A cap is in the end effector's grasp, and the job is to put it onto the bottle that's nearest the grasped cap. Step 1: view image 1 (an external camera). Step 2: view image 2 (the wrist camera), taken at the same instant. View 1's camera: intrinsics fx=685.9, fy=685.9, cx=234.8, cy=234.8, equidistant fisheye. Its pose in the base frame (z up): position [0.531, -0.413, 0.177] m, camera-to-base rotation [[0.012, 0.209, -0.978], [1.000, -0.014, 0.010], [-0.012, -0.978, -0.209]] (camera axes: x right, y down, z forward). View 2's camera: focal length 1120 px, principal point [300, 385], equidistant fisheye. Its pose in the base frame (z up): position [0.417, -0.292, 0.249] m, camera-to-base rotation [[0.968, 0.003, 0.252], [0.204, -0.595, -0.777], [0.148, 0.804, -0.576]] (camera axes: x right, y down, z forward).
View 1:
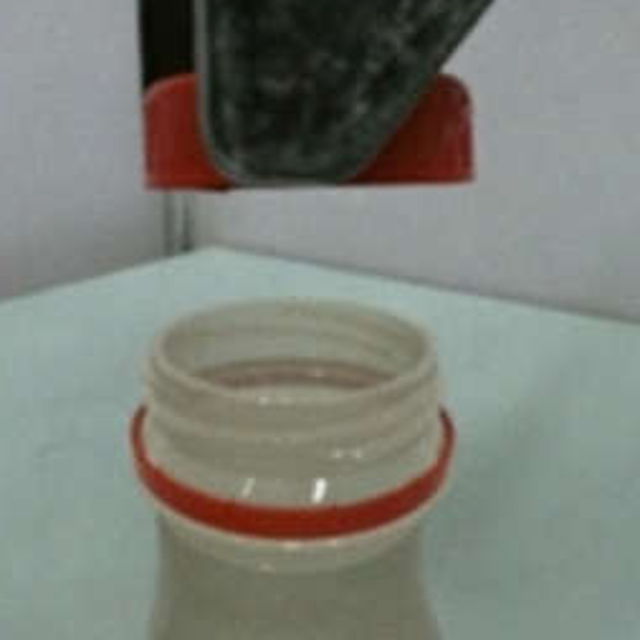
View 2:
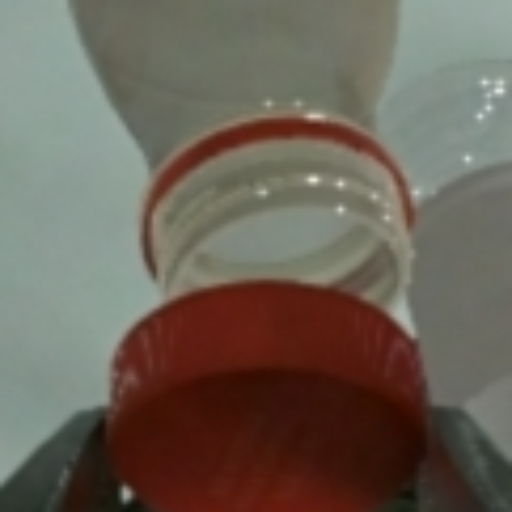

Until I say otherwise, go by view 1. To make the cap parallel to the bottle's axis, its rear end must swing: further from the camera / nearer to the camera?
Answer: nearer
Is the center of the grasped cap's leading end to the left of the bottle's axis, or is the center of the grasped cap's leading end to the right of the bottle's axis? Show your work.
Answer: Leading end at [309, 184], bottle at [294, 338]
Gap along the axis ≈ 17.5 mm
Pushed straight on, it lands at [307, 321]
Its miss has a component of 13.3 px to the right
Scale that way ≈ 8.14 px/mm
Offset = 13.3 / 8.14 = 1.6 mm
Answer: right
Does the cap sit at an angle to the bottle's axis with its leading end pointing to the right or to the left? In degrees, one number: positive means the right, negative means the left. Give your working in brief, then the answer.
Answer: Leading end at [309, 184]
10 mm back along its center line: [307, 102]
If it were straight, that would be at [309, 101]
The difference has a component of 2.3 px to the left
At about 8.29 px/mm, that's 2.3 / 8.29 = 0.3 mm
Its rear end leans asin(0.3 / 10) = 2° that way, so its leading end points to the right
Answer: +2
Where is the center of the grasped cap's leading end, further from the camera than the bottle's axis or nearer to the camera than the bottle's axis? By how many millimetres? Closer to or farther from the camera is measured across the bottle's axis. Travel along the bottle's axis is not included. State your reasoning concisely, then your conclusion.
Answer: View 1: leading end at [309, 184], bottle at [294, 338]
View 2: leading end at [266, 383], bottle at [289, 293]
Let g be the gap along the axis, d the offset away from view 1's camera, and s the offset to the right in view 1
s ≈ 1.6 mm
In view 1 it looks 18.6 mm out along the axis: 0.94 g + 0.35 d = 18.6
In view 2 it looks -5.0 mm across the axis (right is positive): -0.91 d + 0.42 s = -5.0
Solving: g = 17.5 mm, d = 6.2 mm
Answer: 6.2 mm further
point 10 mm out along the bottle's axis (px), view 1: [295, 256]
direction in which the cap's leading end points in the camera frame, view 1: [0.03, 1.00, 0.09]
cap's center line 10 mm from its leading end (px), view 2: [267, 449]
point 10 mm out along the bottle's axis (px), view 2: [300, 349]
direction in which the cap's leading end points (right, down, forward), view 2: [-0.03, -0.81, 0.59]
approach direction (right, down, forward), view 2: [-0.15, -0.80, 0.58]
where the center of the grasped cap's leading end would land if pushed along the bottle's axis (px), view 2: [250, 281]
